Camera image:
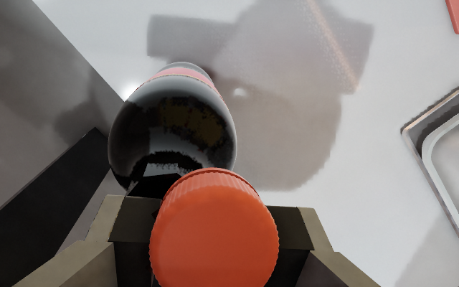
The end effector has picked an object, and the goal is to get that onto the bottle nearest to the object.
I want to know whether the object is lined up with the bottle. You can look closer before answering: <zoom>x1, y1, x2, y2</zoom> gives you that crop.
<zoom>70, 27, 330, 287</zoom>
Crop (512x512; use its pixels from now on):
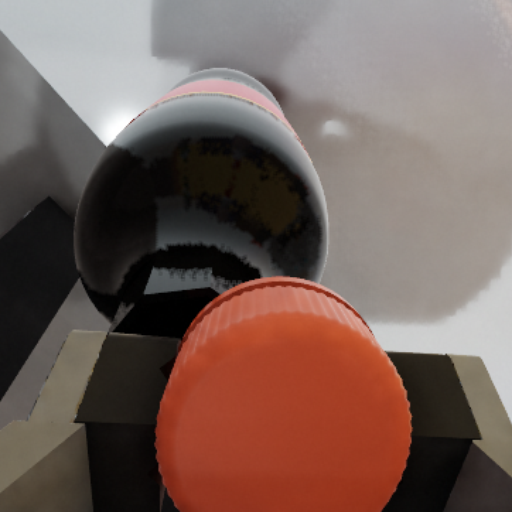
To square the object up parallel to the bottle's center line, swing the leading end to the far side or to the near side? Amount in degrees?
14° to the near side
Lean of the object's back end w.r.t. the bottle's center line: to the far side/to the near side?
Near side
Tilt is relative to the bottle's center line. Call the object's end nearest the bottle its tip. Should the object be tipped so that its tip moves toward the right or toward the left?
Its tip should move toward the left.
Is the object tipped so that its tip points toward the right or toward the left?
Its tip points toward the right.
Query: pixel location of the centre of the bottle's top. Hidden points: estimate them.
(188, 359)
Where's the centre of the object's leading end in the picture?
(278, 377)
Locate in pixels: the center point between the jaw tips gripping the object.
(277, 369)
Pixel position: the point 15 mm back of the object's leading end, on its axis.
(284, 419)
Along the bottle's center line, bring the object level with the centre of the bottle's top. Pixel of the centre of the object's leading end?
(276, 358)
